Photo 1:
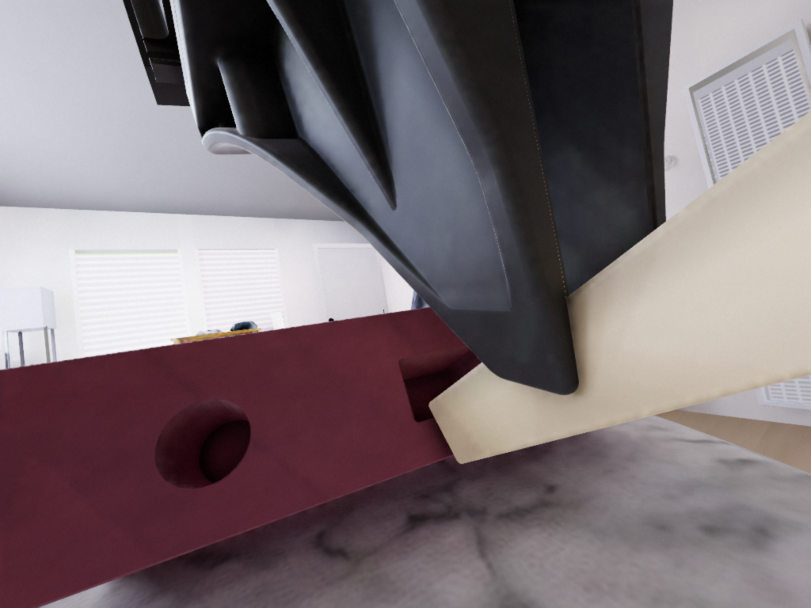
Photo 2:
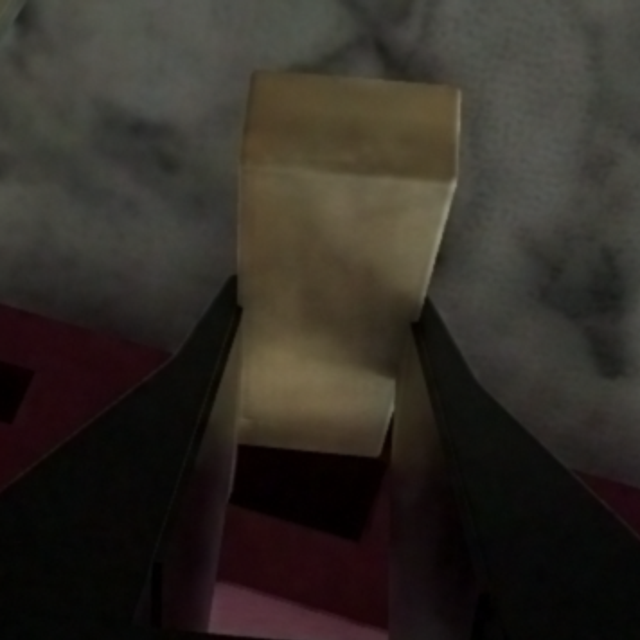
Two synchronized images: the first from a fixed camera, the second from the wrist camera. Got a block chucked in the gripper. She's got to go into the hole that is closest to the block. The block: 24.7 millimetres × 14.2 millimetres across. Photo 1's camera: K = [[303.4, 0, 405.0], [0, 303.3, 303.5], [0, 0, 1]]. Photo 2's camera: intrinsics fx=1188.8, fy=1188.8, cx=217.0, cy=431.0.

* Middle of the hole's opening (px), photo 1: [451, 378]
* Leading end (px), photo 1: [480, 410]
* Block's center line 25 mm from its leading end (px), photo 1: [550, 374]
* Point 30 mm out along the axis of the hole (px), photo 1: [517, 334]
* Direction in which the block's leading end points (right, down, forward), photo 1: [-0.30, 0.53, 0.79]
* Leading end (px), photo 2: [310, 415]
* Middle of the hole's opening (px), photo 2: [302, 480]
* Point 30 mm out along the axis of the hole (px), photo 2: [325, 392]
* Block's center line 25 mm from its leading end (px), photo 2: [320, 342]
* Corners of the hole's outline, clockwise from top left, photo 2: [241, 419], [388, 462], [366, 544], [214, 498]
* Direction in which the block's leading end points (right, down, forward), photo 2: [0.01, 0.43, 0.90]
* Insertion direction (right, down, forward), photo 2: [-0.05, 0.47, 0.88]
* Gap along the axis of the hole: 5.1 mm
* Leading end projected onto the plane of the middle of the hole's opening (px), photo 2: [306, 429]
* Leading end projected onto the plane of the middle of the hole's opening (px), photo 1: [471, 414]

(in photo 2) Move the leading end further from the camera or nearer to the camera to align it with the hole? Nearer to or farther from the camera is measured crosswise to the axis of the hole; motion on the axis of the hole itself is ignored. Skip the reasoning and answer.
Nearer

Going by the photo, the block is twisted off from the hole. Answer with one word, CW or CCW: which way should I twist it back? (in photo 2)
CW

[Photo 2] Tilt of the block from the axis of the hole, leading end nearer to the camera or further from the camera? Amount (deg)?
3° further

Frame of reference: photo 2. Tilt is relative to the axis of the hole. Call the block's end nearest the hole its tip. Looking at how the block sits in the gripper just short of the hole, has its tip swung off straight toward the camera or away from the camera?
Its tip has swung 3° away from the camera.

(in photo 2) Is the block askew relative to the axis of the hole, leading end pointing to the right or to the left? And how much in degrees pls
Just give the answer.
3° right

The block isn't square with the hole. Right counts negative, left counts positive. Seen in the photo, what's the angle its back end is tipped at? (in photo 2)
3°
